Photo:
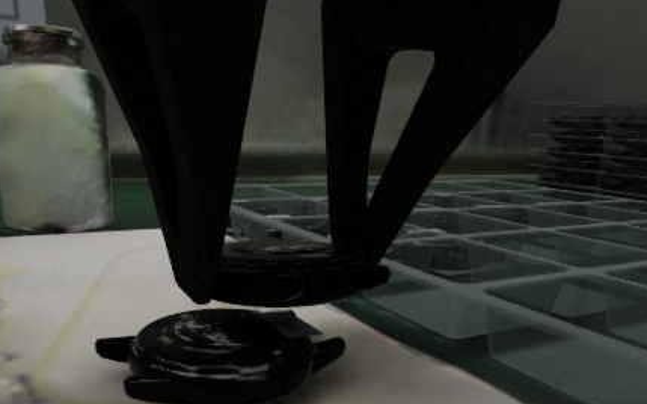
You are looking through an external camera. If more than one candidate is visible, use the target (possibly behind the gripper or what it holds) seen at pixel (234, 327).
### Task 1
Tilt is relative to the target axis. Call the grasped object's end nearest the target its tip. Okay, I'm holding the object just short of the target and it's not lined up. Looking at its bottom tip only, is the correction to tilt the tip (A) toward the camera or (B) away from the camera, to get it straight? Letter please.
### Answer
B
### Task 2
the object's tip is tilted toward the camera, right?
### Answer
yes
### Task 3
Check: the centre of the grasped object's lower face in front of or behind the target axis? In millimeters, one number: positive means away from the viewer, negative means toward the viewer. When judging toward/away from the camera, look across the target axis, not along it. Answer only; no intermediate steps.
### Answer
+11.0
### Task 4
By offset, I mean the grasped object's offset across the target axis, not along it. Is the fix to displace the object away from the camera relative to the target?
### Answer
No
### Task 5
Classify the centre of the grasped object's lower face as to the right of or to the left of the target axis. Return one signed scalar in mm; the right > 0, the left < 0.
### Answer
+11.1
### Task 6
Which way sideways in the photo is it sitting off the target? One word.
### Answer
right
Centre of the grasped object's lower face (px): [279, 290]
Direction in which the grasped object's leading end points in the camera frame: [0.00, 0.97, 0.23]
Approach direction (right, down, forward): [-0.04, 0.95, 0.31]
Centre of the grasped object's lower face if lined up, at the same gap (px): [234, 302]
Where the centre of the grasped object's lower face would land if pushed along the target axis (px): [278, 313]
